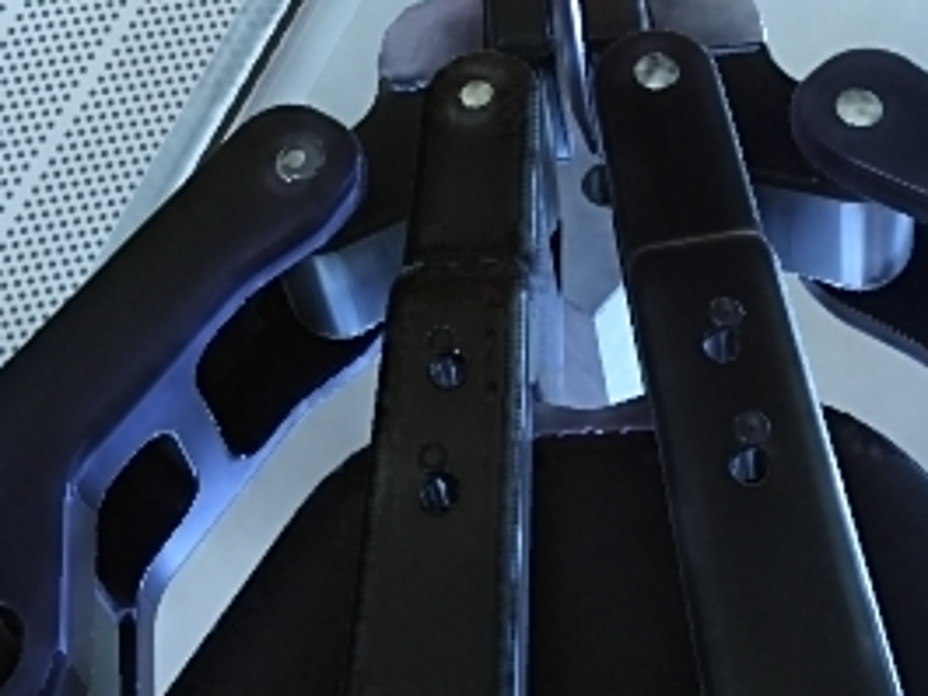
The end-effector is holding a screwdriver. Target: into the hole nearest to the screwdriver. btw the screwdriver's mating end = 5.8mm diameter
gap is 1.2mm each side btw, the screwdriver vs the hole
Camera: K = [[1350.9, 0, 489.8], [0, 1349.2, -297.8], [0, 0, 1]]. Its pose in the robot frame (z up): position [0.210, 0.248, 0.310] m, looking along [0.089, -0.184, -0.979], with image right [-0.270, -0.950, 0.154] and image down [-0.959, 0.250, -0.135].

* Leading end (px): [595, 148]
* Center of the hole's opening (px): [614, 183]
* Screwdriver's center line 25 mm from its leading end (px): [582, 48]
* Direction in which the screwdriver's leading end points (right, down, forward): [0.13, 0.77, 0.62]
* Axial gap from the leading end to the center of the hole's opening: 5.1 mm
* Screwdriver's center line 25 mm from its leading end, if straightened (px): [573, 14]
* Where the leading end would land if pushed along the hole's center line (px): [600, 174]
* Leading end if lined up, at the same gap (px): [610, 157]
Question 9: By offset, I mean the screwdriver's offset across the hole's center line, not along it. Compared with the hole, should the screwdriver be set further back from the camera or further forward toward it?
Further forward
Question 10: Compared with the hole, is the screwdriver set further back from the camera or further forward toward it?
Further back
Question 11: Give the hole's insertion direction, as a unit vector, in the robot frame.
[-0.88, 0.00, -0.48]
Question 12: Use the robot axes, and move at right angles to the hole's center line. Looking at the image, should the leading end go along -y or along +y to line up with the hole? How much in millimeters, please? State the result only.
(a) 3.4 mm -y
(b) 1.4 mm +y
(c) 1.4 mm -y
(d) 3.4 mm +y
c
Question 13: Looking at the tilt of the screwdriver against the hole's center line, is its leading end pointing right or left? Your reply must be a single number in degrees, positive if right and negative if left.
-1
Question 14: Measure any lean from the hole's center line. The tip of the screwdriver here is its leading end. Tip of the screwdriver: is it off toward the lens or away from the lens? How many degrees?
Away from the lens, 15°
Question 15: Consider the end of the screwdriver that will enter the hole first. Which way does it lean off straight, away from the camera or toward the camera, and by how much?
Away from the camera, 15°
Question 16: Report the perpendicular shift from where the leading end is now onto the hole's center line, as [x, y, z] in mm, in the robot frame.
[-1.3, -1.4, 2.3]
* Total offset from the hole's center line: 3.0 mm
